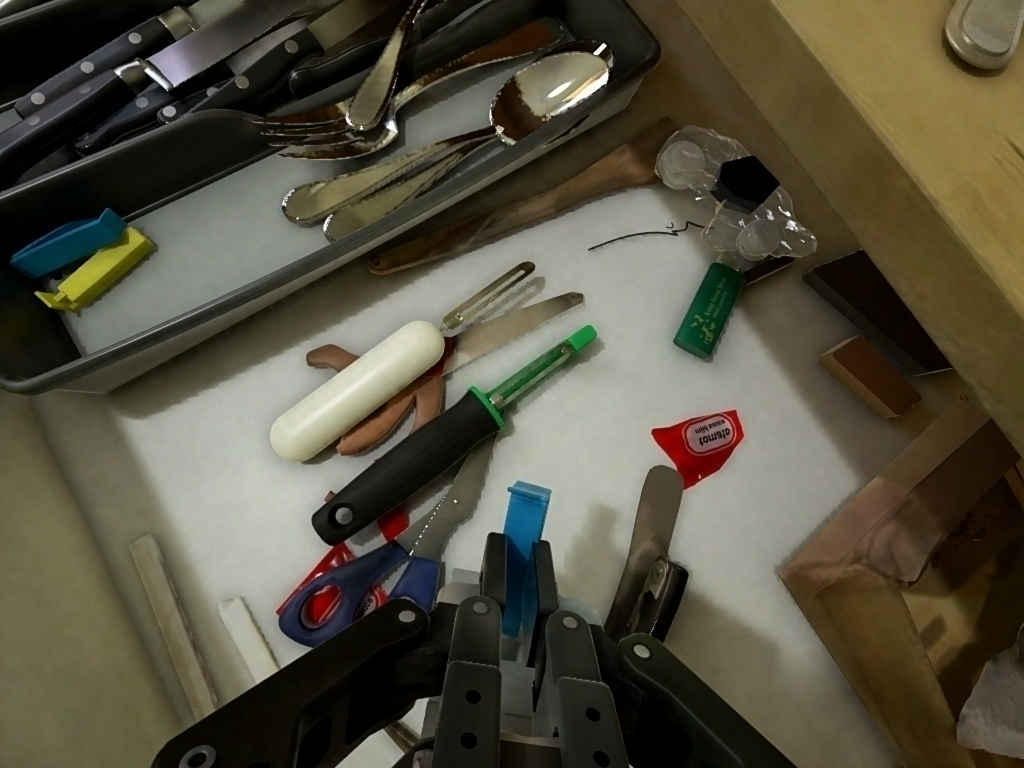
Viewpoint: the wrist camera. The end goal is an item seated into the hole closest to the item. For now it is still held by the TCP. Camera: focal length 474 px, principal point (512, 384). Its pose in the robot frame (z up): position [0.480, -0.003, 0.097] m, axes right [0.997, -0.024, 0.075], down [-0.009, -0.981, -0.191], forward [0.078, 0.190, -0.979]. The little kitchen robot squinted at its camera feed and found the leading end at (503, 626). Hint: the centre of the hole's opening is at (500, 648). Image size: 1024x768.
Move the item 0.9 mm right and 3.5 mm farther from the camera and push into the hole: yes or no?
No. That move goes the wrong way. Swing the item's back end 3° farther from the camera, pivoting on its leading end. Twist it 14° counterclockwise, as seen from its back end. Shift the item 0.9 mm right and 3.5 mm closer to the camera. Then guide it straight in.

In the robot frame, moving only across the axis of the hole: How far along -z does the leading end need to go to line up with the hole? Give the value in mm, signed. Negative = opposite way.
-3.4

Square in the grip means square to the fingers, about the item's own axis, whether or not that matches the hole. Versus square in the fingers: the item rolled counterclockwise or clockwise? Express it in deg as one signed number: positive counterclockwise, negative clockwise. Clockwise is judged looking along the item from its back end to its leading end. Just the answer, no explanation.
-14

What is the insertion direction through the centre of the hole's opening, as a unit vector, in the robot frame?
[-0.19, -0.91, -0.36]

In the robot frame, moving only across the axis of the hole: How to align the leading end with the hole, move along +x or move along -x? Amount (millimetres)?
0.2 mm +x

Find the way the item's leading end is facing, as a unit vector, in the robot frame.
[-0.17, -0.89, -0.42]

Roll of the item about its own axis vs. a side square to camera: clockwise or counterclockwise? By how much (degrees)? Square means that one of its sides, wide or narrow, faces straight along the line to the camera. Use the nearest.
6° clockwise
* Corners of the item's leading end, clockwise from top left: (489, 613), (522, 624), (517, 639), (483, 627)
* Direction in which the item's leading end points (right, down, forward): [-0.18, 0.96, 0.22]
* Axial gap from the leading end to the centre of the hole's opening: 6.4 mm
